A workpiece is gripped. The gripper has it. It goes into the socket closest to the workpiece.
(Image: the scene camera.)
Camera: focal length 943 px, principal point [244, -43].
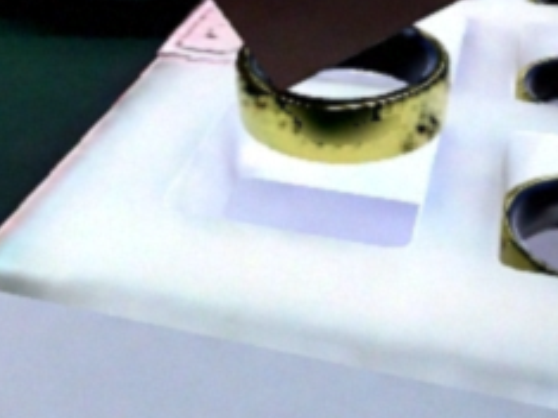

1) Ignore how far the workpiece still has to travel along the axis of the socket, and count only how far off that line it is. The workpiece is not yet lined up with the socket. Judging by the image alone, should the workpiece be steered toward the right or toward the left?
Toward the left
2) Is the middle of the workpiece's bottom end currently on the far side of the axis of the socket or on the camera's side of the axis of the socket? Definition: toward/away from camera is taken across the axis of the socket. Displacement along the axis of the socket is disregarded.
camera's side
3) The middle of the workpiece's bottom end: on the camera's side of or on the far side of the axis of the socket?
camera's side
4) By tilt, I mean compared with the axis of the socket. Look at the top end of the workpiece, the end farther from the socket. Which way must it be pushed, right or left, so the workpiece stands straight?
Right
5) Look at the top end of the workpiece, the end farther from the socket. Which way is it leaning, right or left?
Left
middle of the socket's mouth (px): [310, 160]
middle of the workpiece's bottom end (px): [342, 111]
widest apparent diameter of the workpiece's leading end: 210 px
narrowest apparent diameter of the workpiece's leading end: 104 px
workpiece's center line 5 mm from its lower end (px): [341, 71]
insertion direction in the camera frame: [0.02, 0.94, 0.33]
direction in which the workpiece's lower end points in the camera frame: [0.05, 0.94, 0.34]
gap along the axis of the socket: 8.2 mm
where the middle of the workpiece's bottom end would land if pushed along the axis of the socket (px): [341, 174]
